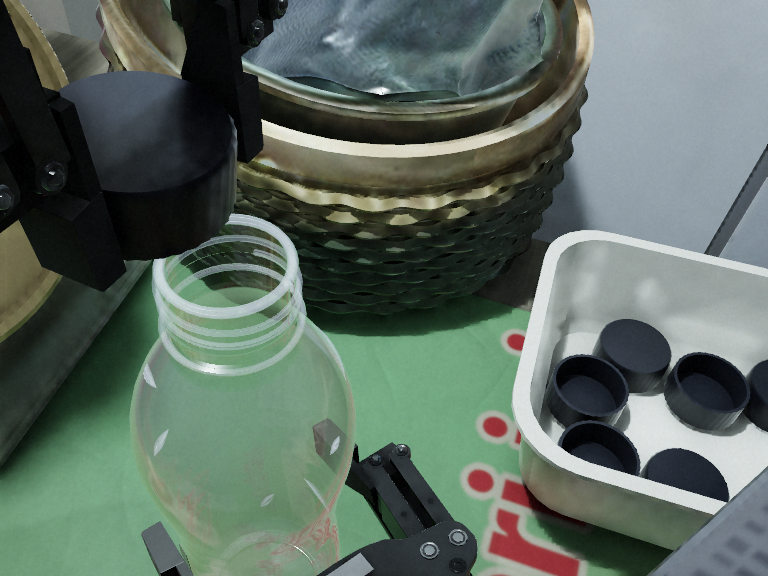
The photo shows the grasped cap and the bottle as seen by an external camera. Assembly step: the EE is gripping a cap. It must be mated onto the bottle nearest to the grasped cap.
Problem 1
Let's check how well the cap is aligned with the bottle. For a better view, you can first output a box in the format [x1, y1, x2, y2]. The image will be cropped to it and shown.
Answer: [0, 0, 430, 430]
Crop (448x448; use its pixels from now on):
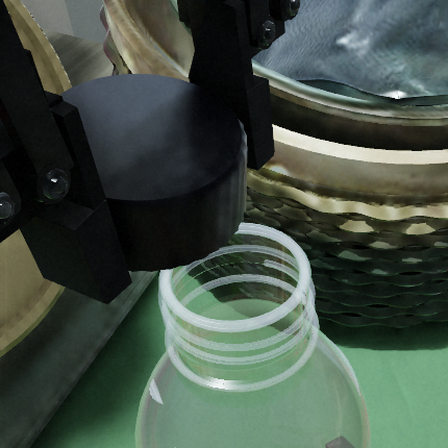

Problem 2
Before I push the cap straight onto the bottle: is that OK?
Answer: No. Tilt the cap's upper end 5° left and 4° to the far side, pivoting on its lower end. Shift the cap 15.6 mm right and 8.0 mm to the near side. Then push it straight on.

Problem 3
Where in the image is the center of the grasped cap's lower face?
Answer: (148, 200)

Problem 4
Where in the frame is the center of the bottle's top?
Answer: (235, 270)

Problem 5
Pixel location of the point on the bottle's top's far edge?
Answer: (225, 221)

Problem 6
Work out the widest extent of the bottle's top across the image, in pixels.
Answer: 153 px

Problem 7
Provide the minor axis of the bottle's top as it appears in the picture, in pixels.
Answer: 105 px

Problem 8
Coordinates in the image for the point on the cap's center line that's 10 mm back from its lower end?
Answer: (144, 163)

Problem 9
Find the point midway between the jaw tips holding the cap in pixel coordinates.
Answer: (166, 201)

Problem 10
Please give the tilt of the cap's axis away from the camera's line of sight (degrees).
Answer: 47°

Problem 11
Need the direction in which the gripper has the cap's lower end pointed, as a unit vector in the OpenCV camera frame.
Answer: [-0.17, 0.64, 0.75]

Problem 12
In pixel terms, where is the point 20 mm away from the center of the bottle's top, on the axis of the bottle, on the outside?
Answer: (227, 202)

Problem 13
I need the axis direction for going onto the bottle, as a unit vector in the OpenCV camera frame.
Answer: [-0.07, 0.68, 0.73]

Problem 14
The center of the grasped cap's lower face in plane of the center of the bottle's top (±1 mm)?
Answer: no

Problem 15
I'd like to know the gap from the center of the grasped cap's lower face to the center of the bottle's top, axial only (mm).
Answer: 16.6 mm

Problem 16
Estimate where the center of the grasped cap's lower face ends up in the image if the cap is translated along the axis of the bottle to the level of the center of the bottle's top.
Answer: (160, 256)
